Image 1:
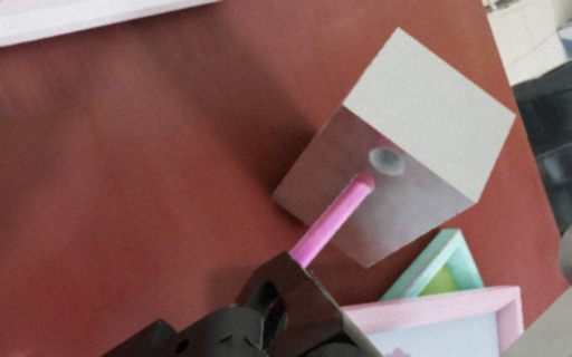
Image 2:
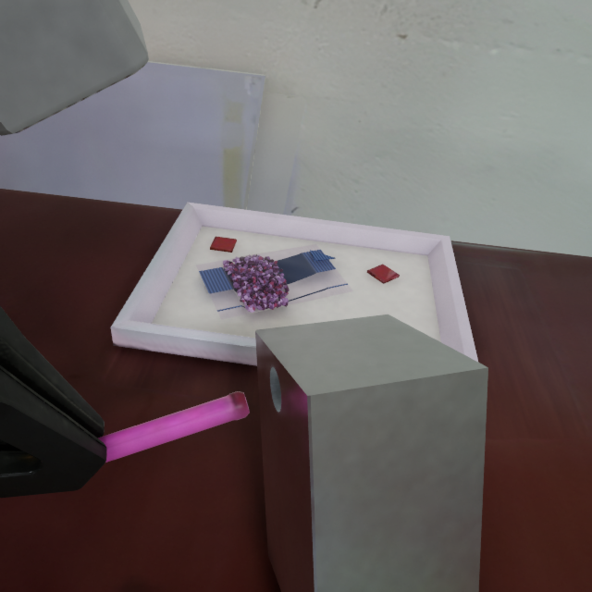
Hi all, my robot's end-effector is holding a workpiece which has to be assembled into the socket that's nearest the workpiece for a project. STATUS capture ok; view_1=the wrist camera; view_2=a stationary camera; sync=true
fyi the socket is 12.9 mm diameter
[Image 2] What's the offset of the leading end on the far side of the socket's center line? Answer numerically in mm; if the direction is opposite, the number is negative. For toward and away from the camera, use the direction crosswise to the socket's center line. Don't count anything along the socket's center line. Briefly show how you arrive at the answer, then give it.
Image 2: leading end at x=246, y=402, socket at x=275, y=389
Image 1: leading end at x=367, y=178, socket at x=386, y=161
Let g be the gap along the axis, d the offset away from image 2's camera, and s the offset downward in image 2
s ≈ 2.5 mm
In image 2 it looks 8.7 mm out along the axis: 0.98 g + 0.21 d = 8.7
In image 1 it looks -2.6 mm across the axis (right is positive): -0.97 d + 0.23 s = -2.6
Solving: g = 8.2 mm, d = 3.3 mm
So: 3.3
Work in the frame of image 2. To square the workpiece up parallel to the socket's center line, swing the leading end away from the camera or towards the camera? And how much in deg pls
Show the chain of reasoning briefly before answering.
If it were straight, the workpiece would be seen about 81° from end-on
It's seen about 92° from end-on
Its back end leans 92 - 81 = 11° away from the camera, so its leading end points towards the camera
So: Away, 11°
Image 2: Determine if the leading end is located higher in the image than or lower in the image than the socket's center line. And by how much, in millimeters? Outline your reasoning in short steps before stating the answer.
Leading end at x=246, y=402, socket at x=275, y=389
Gap along the axis ≈ 8.2 mm
Pushed straight in, it lands at x=274, y=398
Its miss has a component of 8.6 px down in the image
Scale that way ≈ 3.49 px/mm
Offset = 8.6 / 3.49 = 2.5 mm
So: Lower, 2.5 mm
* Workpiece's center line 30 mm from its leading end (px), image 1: x=314, y=240
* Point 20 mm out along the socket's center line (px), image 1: x=362, y=201
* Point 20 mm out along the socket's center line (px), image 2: x=205, y=399
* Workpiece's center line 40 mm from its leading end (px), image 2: x=110, y=447
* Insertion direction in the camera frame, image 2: [0.96, -0.10, 0.27]
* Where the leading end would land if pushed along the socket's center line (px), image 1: x=377, y=162
